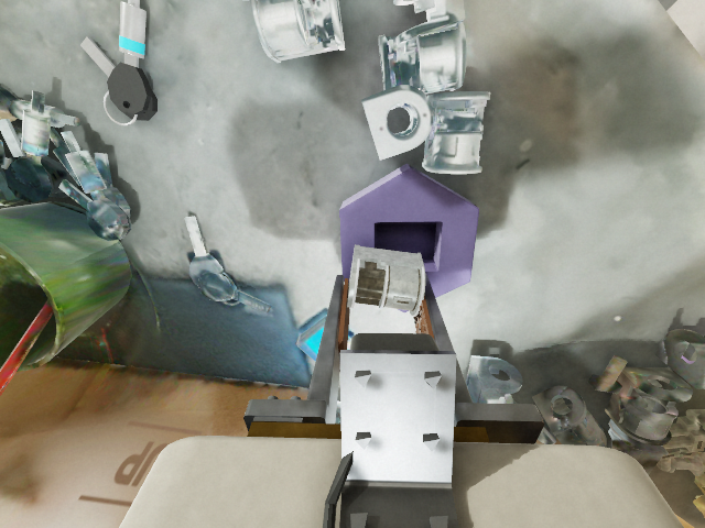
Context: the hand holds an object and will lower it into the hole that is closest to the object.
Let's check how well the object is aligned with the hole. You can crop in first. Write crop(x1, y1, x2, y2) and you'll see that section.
crop(300, 140, 510, 350)
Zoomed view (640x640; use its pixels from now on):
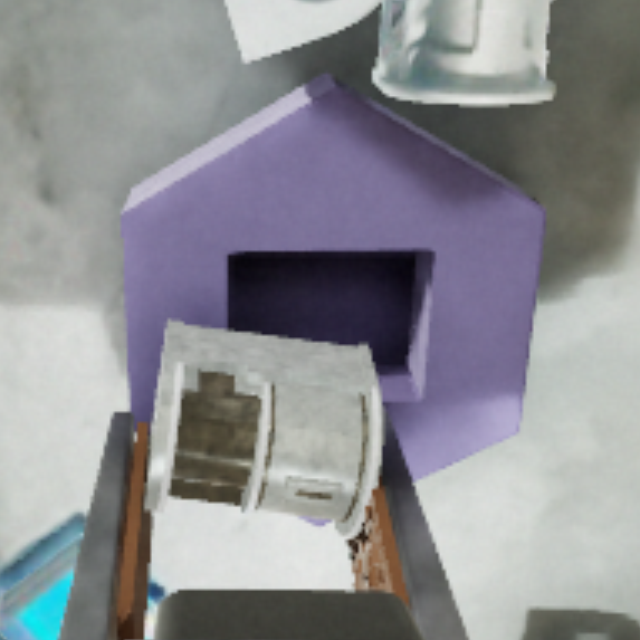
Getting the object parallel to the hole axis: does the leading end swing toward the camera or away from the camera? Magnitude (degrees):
Away, 9°
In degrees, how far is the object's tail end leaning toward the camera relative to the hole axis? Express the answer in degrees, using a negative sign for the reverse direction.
-9
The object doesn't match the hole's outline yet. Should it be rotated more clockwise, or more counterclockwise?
It should be rotated more counterclockwise.
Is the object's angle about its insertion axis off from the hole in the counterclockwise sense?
No.
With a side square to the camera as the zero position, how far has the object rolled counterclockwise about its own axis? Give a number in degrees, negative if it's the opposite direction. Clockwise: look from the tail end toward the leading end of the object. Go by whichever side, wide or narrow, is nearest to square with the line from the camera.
-13
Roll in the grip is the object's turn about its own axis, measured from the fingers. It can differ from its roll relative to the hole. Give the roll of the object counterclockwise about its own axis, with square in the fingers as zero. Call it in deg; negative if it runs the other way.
-9
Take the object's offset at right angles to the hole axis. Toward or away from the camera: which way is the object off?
Away from the camera
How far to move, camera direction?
9.3 mm toward the camera.
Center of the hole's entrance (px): (326, 327)
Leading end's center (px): (254, 396)
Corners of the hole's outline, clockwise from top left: (226, 250), (435, 249), (422, 401), (226, 400)
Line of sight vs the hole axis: 21°
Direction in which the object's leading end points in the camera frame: [0.05, -0.53, 0.85]
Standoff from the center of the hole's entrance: 5.9 mm
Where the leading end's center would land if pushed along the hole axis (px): (254, 384)
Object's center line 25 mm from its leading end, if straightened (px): (257, 457)
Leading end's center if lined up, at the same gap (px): (329, 338)
